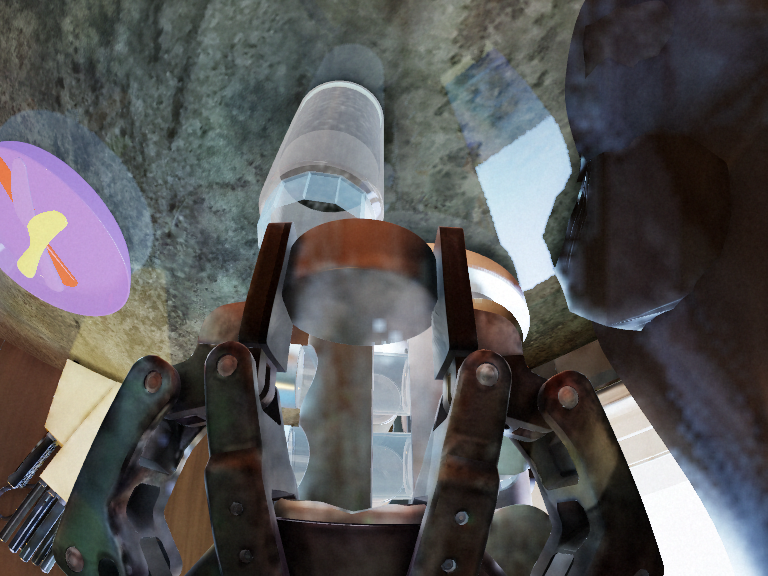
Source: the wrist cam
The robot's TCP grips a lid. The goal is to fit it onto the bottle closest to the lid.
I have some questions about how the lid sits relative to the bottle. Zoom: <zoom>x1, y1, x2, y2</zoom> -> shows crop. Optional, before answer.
<zoom>240, 90, 590, 440</zoom>
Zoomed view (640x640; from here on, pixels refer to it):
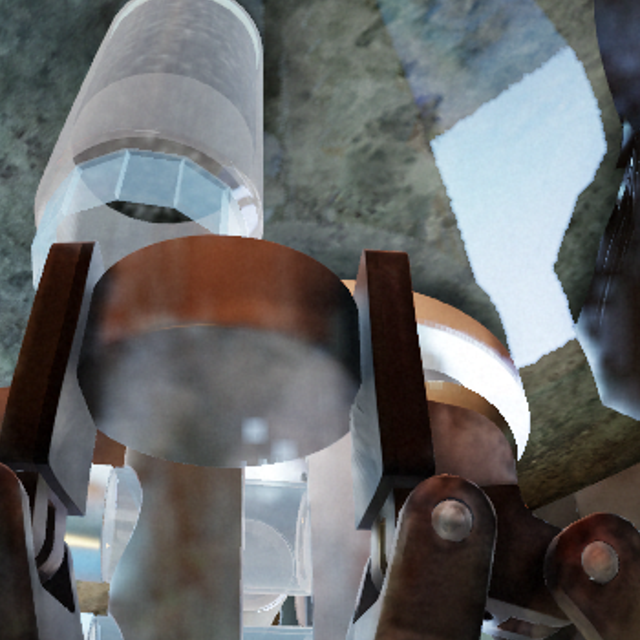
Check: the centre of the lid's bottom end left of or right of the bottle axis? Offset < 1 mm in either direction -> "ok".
right
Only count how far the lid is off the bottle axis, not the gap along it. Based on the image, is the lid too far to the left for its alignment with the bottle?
No
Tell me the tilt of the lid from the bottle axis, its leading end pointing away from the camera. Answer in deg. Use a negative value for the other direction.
-6
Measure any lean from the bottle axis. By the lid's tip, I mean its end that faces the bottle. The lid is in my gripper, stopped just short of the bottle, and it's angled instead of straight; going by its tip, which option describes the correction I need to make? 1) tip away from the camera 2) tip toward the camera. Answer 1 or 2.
1
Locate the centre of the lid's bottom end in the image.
(223, 324)
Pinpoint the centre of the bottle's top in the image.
(136, 280)
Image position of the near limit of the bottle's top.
(141, 194)
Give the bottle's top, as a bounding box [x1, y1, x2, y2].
[31, 193, 245, 350]
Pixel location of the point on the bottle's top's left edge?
(30, 270)
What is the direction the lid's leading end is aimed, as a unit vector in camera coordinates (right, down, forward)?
[0.02, -0.84, 0.54]
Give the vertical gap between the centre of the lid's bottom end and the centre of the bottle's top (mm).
9.0
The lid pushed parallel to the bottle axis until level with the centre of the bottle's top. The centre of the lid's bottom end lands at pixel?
(225, 285)
